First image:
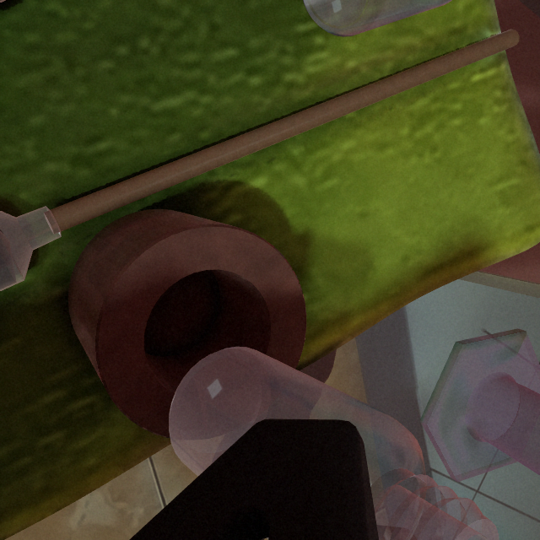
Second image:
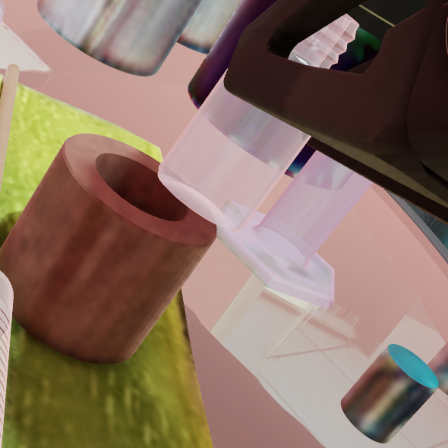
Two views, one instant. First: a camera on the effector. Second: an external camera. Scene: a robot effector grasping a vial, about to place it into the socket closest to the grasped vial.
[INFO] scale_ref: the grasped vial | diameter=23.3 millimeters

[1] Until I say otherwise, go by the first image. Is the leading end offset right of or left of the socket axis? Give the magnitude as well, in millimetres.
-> Right, 0.5 mm
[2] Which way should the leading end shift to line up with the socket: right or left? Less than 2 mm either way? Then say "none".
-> none
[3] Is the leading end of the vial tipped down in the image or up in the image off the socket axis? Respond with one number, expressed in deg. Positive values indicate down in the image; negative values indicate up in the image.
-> -1.5
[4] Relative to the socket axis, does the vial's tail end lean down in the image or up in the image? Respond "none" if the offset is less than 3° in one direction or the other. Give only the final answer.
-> none
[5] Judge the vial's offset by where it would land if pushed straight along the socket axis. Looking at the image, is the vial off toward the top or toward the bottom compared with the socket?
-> It's off toward the bottom of the image.
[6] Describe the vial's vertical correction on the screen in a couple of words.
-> Move it up
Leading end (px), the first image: (221, 405)
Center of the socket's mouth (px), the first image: (210, 335)
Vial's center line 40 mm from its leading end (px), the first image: (387, 517)
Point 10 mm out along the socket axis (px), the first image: (231, 351)
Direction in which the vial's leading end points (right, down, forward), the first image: [-0.59, -0.17, 0.79]
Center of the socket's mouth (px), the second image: (142, 186)
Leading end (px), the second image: (196, 203)
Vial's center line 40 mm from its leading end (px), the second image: (302, 56)
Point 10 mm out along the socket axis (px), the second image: (165, 151)
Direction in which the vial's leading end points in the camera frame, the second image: [-0.56, 0.81, 0.18]
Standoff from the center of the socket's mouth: 3.5 mm
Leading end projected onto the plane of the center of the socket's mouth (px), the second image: (187, 215)
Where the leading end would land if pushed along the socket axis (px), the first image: (214, 398)
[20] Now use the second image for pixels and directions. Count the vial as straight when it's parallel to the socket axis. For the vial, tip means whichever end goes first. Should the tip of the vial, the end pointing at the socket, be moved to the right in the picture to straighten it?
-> Yes
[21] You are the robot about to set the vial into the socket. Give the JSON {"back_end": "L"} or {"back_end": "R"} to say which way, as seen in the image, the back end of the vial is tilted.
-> {"back_end": "R"}
